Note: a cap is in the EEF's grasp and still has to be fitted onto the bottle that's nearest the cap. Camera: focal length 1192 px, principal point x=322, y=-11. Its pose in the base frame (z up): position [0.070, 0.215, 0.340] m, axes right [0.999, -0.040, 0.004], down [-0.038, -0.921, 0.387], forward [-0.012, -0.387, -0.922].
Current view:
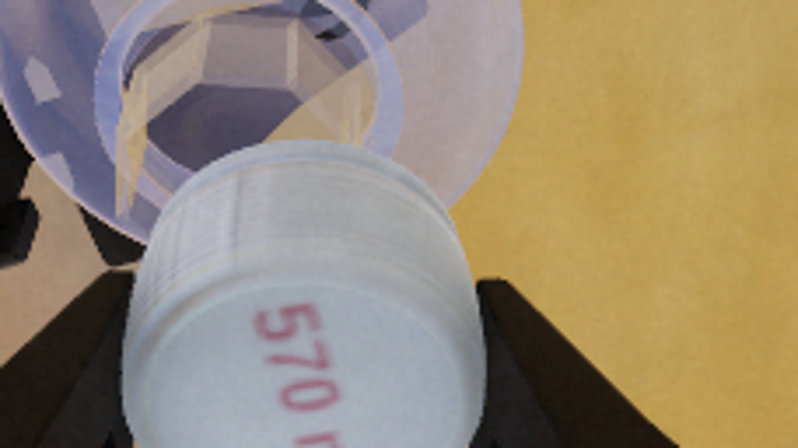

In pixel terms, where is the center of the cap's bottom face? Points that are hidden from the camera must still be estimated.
x=304, y=268
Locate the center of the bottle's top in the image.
x=238, y=183
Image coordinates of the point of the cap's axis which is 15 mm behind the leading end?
x=303, y=376
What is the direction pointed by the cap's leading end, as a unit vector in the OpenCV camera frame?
[-0.01, -0.45, 0.90]
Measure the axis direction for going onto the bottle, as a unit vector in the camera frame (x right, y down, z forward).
[0.00, -0.39, 0.92]
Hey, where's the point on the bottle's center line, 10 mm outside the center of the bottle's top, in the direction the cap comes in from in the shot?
x=231, y=237
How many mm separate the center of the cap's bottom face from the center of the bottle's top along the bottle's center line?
7.9 mm
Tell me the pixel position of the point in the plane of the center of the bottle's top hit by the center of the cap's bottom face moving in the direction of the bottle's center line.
x=305, y=224
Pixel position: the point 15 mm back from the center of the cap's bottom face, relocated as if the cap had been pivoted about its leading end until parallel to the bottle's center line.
x=303, y=368
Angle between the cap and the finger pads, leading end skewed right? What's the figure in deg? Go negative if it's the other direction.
0
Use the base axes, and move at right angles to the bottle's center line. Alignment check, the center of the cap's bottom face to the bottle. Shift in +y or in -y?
+y
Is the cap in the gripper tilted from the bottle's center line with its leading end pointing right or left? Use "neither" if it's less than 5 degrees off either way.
neither
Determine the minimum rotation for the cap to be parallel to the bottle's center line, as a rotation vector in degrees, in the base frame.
[-4, 0, 0]
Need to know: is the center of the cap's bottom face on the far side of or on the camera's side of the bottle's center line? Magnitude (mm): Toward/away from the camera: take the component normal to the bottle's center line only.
far side, 4.6 mm
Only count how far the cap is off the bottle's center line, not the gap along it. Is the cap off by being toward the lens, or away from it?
Away from the lens, 4.6 mm.
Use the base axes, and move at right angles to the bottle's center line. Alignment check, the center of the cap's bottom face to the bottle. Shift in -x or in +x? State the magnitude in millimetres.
-x, 6.9 mm
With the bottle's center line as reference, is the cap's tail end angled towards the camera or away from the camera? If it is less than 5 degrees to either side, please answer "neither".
neither
